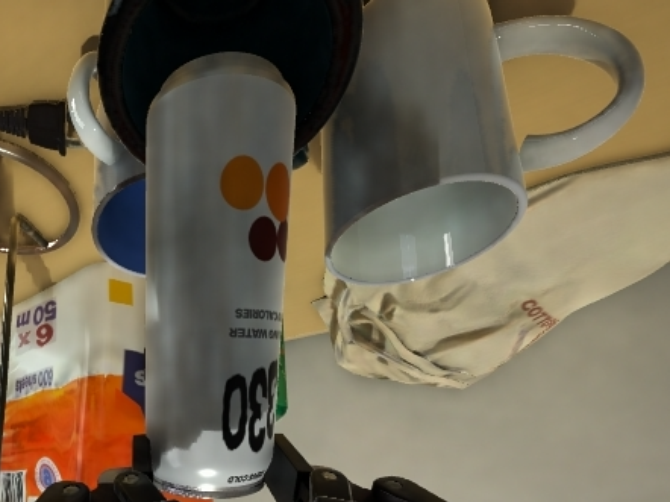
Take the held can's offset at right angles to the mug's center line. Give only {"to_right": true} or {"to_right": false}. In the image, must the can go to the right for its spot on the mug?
{"to_right": true}
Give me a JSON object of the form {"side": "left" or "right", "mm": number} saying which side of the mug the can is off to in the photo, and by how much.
{"side": "left", "mm": 1.0}
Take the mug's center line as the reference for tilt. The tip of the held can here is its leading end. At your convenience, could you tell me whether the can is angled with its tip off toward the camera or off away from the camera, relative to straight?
Toward
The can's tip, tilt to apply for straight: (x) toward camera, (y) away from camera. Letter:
y
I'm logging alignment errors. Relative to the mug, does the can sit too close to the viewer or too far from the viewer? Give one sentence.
It sits too close to the viewer.
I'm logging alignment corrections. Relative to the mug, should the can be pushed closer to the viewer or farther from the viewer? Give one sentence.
It should be pushed farther from the viewer.
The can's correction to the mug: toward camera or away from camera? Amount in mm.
Away from camera, 15.2 mm.
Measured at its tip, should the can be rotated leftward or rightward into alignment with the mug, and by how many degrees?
Leftward, 2.8°
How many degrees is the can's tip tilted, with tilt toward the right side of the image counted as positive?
2.8°
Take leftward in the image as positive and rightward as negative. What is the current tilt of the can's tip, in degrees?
-2.8°
